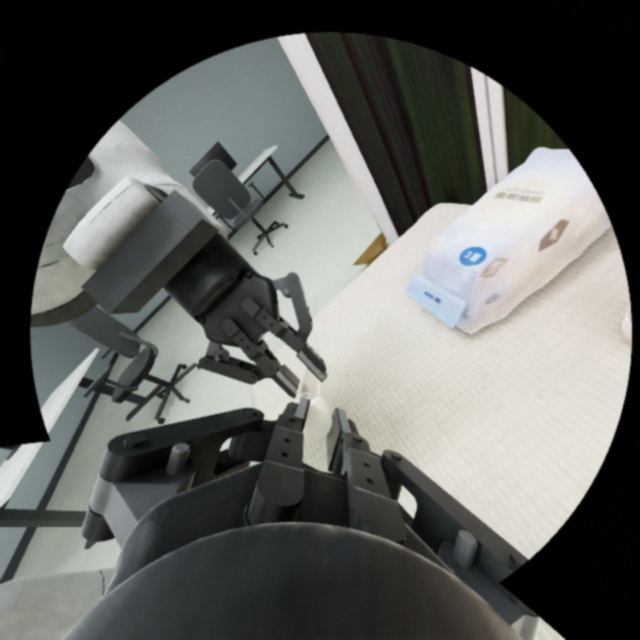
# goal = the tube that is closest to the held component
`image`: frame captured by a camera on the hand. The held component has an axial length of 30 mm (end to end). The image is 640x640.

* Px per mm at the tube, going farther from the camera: 1.2
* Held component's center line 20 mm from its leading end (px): (317, 417)
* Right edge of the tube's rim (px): (317, 406)
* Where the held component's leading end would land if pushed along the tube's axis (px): (318, 406)
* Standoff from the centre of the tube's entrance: 2.3 mm
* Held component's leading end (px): (318, 407)

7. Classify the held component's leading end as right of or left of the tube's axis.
Right
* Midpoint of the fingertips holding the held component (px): (318, 421)
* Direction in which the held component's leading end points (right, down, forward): [0.01, 0.05, 1.00]

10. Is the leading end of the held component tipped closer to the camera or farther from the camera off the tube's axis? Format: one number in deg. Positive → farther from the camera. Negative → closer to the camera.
7

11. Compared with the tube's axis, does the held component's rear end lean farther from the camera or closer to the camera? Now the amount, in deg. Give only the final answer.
7° closer
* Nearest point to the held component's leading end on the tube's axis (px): (306, 406)
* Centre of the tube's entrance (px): (306, 405)
